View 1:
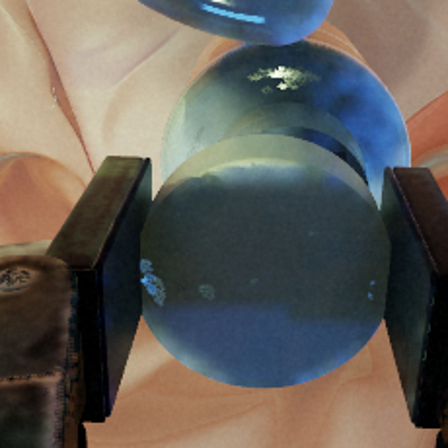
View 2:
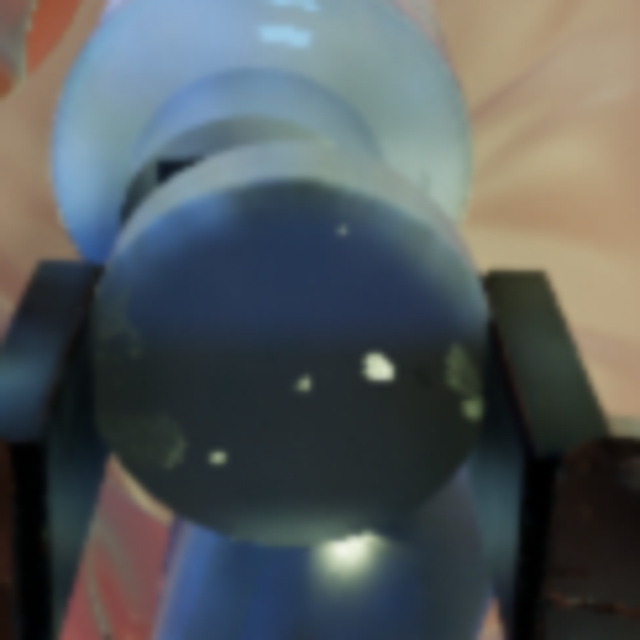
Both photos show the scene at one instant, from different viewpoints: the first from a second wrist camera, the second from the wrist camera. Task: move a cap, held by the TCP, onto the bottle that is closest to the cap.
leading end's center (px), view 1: (264, 247)
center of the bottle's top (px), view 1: (289, 204)
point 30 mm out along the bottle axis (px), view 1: (296, 276)
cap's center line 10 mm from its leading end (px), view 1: (264, 278)
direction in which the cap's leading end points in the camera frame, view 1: [-0.03, -0.35, 0.94]
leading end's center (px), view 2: (289, 324)
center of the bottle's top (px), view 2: (251, 241)
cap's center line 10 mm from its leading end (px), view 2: (287, 368)
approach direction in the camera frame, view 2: [0.07, -0.40, 0.91]
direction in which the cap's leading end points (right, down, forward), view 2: [0.07, -0.35, 0.93]
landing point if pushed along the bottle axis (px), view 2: (293, 243)
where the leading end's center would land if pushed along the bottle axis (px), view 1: (264, 203)
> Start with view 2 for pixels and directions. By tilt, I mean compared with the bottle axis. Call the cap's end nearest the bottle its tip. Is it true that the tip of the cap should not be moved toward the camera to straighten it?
No
